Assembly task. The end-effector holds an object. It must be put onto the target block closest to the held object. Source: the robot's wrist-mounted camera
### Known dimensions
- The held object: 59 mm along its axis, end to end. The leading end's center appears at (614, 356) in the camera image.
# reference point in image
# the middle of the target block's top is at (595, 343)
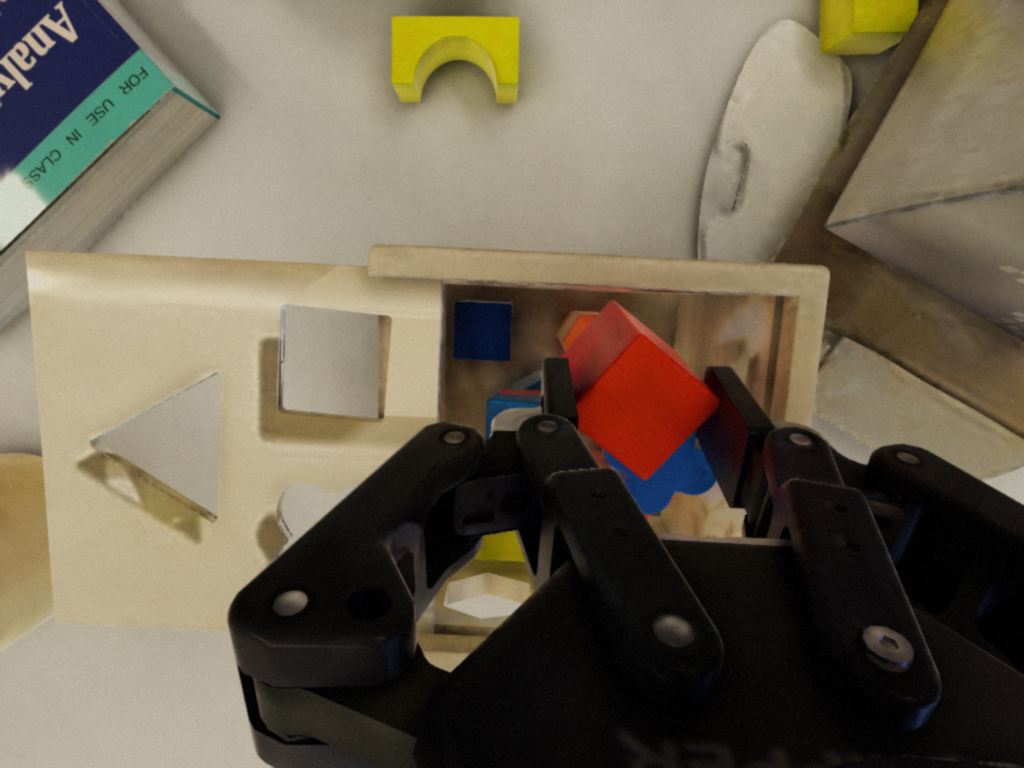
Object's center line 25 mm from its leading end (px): (625, 375)
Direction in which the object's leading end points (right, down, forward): [0.02, -0.28, 0.96]
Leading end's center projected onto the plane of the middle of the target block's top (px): (595, 342)
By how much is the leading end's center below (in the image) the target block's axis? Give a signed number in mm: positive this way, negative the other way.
-0.1
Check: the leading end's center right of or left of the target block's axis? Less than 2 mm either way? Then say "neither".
neither
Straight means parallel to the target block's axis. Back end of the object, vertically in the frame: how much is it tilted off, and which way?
7°, down
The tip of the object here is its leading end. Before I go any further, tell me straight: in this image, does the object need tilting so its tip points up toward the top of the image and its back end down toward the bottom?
No
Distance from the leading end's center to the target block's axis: 0.3 mm
